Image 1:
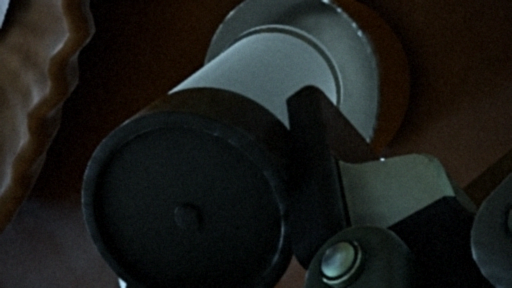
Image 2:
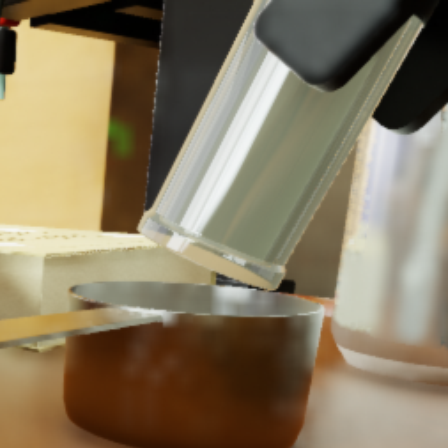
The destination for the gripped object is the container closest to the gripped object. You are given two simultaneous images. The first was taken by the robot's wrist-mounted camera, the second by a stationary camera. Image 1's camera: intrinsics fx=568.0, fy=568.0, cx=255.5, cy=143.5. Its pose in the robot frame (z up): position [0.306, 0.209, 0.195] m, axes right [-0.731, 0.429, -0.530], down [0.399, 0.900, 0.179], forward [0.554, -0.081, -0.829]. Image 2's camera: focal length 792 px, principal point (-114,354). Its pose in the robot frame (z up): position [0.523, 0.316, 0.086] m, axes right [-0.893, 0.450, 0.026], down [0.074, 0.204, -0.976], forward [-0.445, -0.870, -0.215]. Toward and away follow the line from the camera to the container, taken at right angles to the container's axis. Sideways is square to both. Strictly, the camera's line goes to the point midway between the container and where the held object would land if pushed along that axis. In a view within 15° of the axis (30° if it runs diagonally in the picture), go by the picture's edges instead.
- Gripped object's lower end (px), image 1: (276,90)
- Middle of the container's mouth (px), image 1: (282,93)
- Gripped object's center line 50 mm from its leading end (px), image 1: (223,166)
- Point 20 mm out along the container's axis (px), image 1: (241,102)
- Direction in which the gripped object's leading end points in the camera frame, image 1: [0.22, -0.35, 0.91]
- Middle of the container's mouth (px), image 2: (189,296)
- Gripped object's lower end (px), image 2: (204,258)
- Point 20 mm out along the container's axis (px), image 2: (199,207)
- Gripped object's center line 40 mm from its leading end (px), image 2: (298,84)
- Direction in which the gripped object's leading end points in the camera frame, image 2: [-0.34, 0.87, 0.36]
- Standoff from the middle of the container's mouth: 8.7 mm
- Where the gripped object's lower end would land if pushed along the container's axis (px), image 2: (200,295)
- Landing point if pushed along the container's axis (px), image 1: (293,87)
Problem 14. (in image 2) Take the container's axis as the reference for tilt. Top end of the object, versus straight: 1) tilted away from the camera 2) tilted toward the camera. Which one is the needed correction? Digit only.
1
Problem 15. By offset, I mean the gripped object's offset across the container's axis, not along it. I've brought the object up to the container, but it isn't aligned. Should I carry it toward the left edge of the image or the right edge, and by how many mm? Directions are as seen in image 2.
The left edge, 2.4 mm
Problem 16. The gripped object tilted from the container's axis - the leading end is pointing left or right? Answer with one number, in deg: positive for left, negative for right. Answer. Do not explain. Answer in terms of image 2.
21
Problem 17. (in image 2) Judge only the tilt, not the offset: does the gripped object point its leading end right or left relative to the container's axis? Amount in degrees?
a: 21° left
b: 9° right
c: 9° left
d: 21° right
a
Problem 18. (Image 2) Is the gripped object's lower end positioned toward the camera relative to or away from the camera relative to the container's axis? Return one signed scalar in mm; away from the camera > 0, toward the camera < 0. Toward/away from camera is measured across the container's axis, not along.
2.7
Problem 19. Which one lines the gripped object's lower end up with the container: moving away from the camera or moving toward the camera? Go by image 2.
Toward
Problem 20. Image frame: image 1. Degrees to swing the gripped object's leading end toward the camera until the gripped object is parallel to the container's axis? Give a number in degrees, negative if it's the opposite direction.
17
